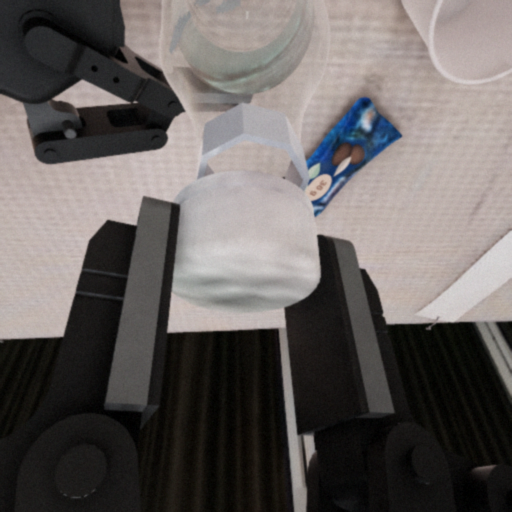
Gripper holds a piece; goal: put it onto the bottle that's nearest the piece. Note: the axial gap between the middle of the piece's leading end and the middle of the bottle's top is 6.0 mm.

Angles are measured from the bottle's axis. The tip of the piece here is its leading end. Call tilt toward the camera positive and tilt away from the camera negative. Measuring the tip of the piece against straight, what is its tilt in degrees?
+13°
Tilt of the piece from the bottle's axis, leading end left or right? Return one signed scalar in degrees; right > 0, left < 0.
+2
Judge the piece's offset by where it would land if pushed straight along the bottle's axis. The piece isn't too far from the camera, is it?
Yes, it is.
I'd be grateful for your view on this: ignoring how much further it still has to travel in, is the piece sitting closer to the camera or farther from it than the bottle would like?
farther
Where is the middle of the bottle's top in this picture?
(251, 186)
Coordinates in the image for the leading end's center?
(242, 218)
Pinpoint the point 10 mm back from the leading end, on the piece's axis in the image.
(242, 257)
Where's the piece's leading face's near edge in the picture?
(239, 169)
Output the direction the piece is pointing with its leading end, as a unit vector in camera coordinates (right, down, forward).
[-0.01, -0.87, 0.49]
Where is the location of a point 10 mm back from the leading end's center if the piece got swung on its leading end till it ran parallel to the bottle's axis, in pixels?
(243, 251)
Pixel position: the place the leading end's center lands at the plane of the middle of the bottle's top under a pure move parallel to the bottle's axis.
(242, 200)
